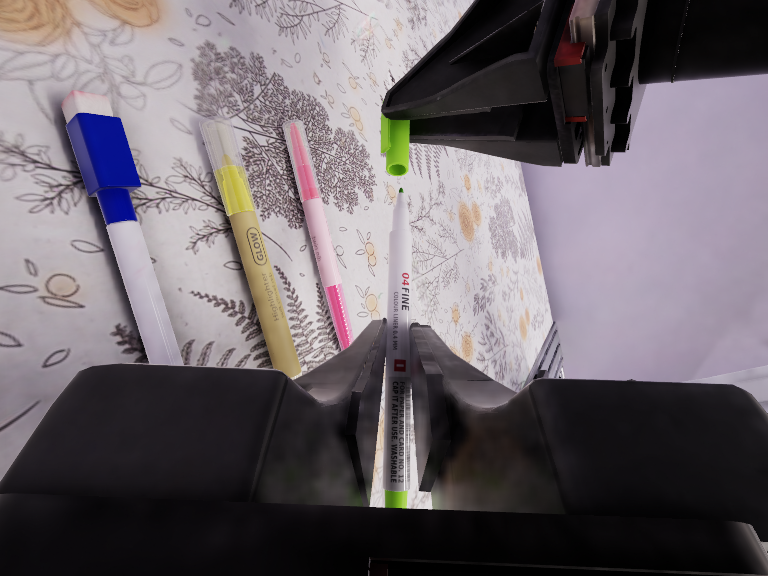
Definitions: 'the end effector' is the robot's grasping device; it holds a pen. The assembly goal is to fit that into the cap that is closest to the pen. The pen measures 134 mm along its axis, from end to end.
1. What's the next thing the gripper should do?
Move the pen 2.1 mm left and 3.7 mm to the far side. Then push it straight in.
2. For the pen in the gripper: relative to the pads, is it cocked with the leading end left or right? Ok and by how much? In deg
0°
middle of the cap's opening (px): [397, 169]
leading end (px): [401, 187]
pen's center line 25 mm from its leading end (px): [400, 236]
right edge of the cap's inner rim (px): [405, 169]
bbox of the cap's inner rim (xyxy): [388, 164, 405, 174]
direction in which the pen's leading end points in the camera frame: [0.03, -0.96, 0.28]
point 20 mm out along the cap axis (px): [396, 206]
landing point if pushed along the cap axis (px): [401, 165]
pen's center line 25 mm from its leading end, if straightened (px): [400, 236]
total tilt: 0°
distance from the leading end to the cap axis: 4.3 mm
